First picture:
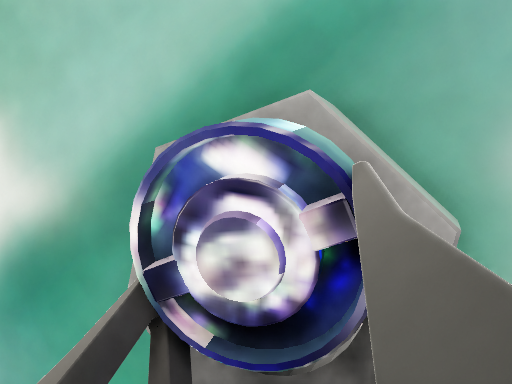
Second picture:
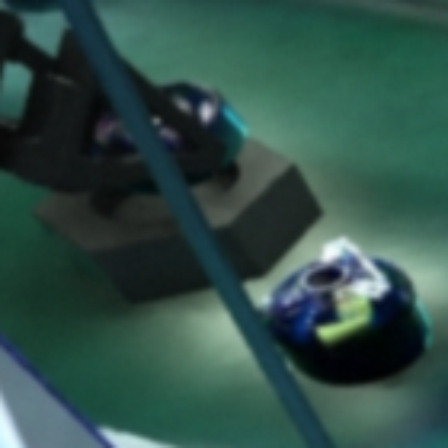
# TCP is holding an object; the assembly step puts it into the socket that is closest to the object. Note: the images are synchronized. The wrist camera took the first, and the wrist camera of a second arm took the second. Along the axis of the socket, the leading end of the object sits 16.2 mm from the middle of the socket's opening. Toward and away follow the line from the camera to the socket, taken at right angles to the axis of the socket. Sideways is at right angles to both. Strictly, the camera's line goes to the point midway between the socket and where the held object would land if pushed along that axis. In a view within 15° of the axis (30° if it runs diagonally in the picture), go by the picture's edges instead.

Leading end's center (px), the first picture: [264, 232]
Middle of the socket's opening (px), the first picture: [265, 272]
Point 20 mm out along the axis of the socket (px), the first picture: [239, 286]
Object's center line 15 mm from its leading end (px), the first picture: [247, 249]
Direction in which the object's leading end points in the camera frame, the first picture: [0.31, -0.21, 0.93]
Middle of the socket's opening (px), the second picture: [166, 185]
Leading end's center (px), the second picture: [183, 153]
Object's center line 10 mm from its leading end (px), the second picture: [168, 137]
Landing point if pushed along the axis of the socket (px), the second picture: [202, 180]
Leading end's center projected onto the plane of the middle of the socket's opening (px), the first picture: [283, 226]

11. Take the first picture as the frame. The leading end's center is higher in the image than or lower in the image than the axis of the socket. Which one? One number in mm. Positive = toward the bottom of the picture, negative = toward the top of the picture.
-11

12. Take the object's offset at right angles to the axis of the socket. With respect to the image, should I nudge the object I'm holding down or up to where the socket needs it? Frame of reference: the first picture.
down

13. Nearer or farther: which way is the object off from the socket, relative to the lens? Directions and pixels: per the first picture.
Nearer

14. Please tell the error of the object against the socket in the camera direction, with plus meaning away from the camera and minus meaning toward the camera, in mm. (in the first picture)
-12 mm
